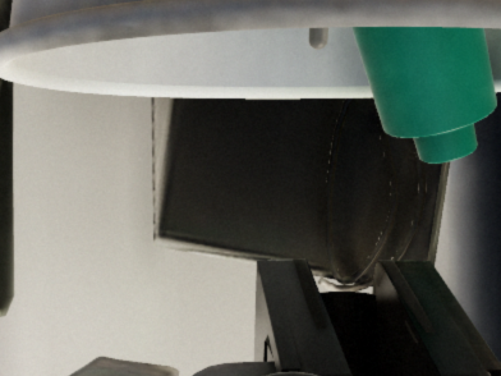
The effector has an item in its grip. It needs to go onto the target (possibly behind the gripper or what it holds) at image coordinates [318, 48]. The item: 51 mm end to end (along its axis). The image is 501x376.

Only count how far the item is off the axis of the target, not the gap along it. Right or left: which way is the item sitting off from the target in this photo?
right
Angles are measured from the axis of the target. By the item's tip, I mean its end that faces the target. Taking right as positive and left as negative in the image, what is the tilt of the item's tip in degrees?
-2°
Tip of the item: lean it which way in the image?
Right
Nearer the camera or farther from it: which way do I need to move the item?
Nearer the camera.
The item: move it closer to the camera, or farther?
Closer
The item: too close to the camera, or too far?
Too far
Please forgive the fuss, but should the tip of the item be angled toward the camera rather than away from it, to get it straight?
Yes
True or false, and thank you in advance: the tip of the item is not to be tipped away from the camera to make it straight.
True
